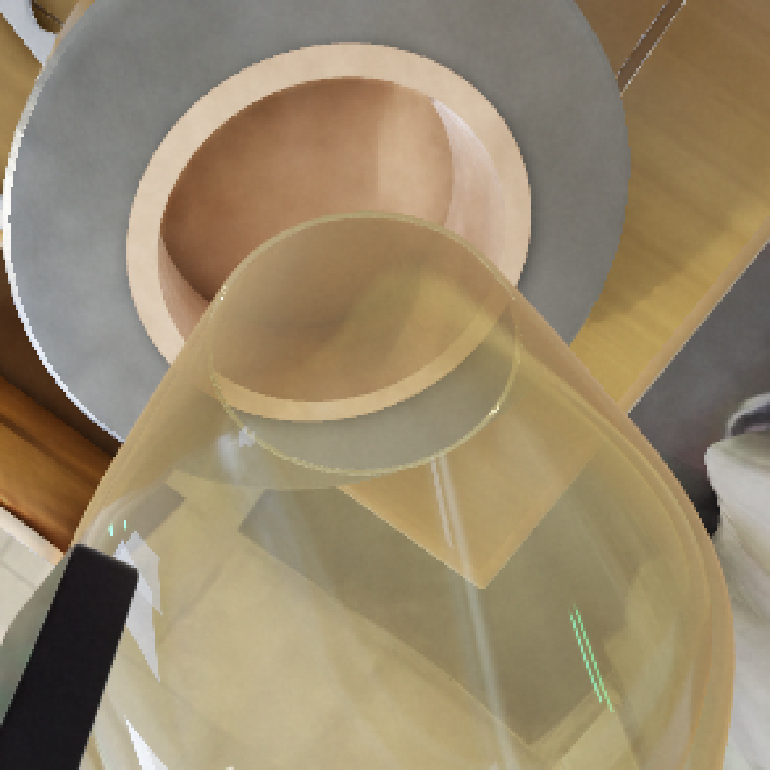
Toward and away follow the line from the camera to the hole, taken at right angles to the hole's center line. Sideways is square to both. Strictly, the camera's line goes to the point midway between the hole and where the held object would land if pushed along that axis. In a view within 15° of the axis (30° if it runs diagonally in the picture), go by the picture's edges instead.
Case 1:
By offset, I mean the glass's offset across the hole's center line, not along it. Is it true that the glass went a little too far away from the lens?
Yes
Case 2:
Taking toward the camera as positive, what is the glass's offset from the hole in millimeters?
-10.3 mm
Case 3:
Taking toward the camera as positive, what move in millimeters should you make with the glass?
10.3 mm
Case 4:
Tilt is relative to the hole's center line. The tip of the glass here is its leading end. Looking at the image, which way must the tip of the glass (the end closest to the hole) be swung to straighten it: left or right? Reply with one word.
left
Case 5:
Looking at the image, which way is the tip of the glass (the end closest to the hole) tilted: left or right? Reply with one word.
right
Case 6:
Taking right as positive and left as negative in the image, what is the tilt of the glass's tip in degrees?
11°
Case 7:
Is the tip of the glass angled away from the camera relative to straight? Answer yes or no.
yes
